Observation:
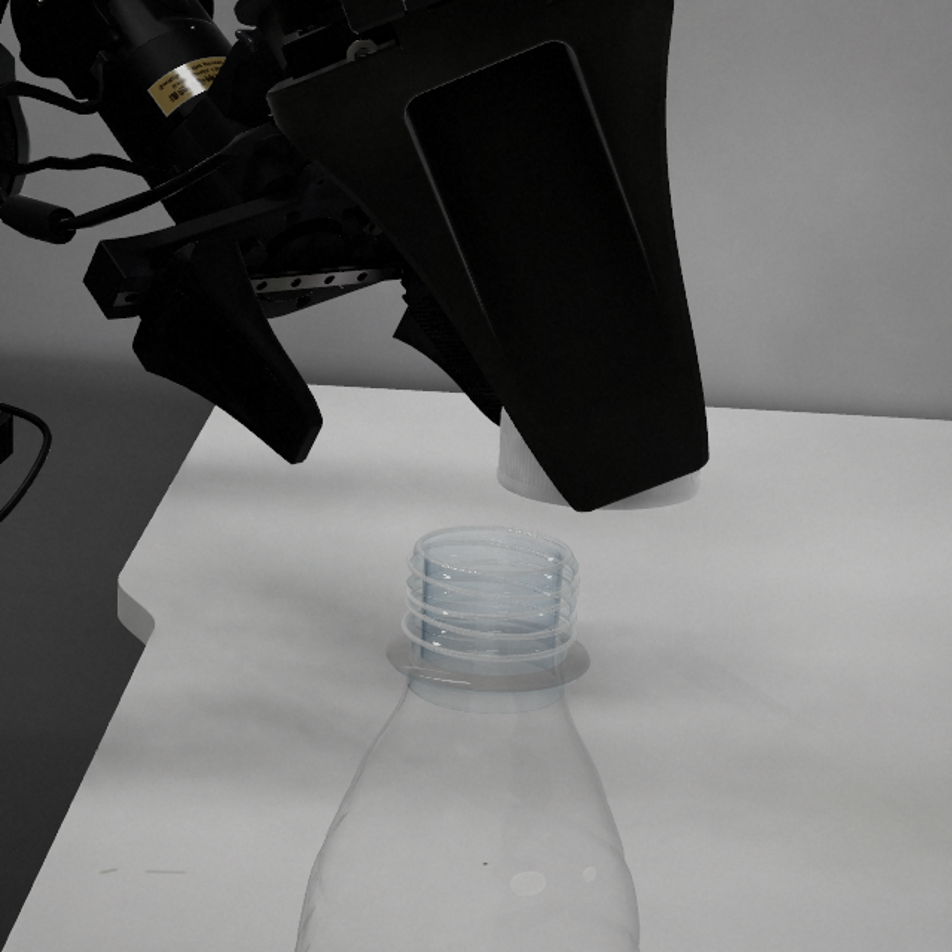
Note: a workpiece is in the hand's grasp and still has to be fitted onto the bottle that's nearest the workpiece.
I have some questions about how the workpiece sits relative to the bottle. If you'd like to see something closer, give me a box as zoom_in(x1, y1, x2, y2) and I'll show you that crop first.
zoom_in(300, 260, 880, 840)
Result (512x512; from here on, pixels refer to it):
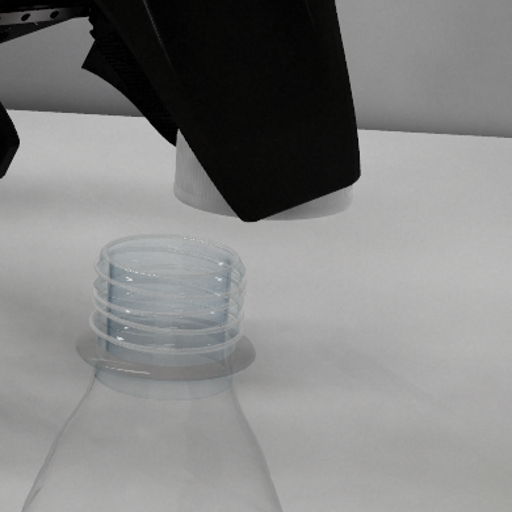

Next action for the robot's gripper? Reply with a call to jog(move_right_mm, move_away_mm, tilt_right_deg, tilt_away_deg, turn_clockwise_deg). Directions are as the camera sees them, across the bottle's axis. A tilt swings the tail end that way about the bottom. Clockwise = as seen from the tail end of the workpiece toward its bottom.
jog(-15.4, -0.3, 1, 0, 0)
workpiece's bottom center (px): [263, 195]
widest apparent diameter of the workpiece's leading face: 180 px
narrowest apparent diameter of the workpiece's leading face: 47 px
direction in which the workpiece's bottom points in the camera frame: [-0.03, 0.97, 0.26]
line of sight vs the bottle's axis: 72.7°

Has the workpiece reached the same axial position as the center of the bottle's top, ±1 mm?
no
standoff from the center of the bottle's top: 12 mm
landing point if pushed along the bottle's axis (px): [258, 258]
